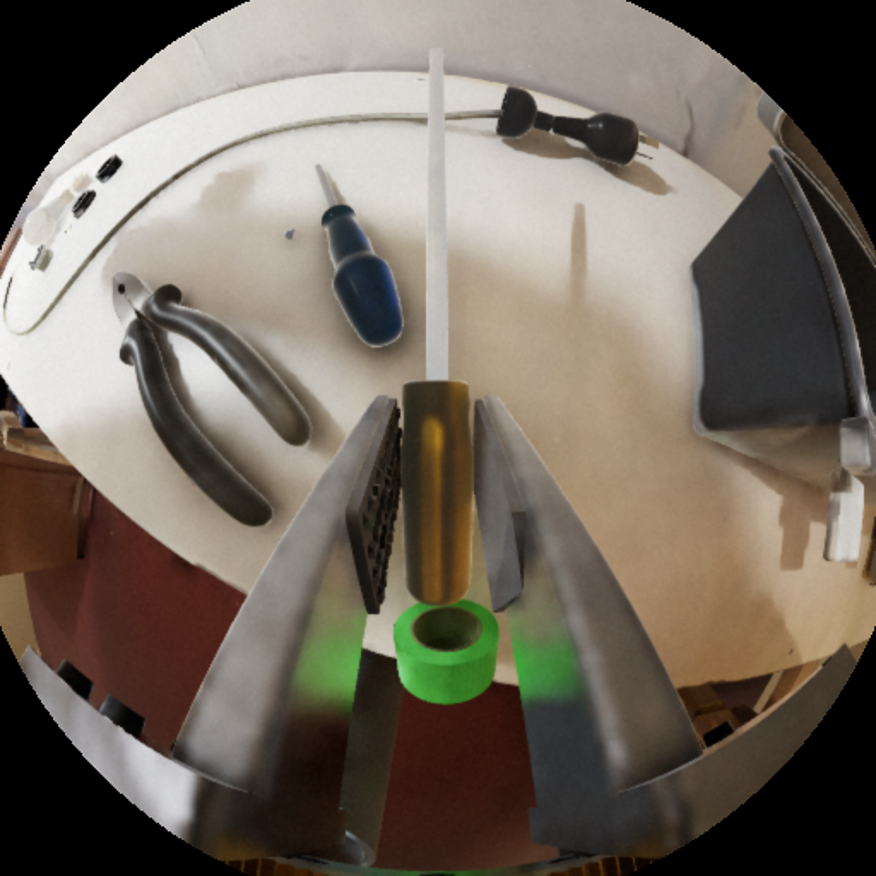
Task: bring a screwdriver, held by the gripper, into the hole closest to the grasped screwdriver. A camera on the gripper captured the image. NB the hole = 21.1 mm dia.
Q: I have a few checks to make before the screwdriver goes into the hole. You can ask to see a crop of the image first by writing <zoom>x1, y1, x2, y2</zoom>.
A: <zoom>240, 370, 630, 760</zoom>
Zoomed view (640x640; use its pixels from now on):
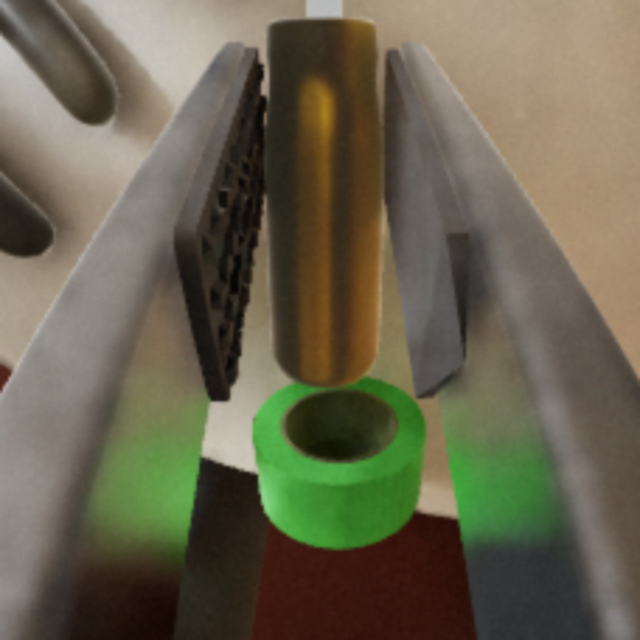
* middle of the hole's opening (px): [338, 423]
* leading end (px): [325, 368]
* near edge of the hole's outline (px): [340, 460]
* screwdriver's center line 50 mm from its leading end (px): [322, 110]
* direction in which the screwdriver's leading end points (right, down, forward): [0.01, 0.99, 0.13]
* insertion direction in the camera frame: [0.03, 0.99, 0.16]
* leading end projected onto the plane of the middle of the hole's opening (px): [326, 407]
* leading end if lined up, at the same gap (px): [337, 383]
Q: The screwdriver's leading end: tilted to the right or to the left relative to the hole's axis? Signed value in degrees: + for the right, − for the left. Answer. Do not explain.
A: -1
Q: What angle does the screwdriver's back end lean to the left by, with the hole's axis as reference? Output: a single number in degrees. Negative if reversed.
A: -1
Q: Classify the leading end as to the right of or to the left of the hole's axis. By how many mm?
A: left, 2 mm
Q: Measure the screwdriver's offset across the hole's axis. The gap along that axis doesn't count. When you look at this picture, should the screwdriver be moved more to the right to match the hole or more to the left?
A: right
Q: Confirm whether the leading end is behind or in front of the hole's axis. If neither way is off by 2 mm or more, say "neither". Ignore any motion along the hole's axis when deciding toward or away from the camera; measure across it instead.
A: behind
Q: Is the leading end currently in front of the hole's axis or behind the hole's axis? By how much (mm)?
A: behind, 5 mm
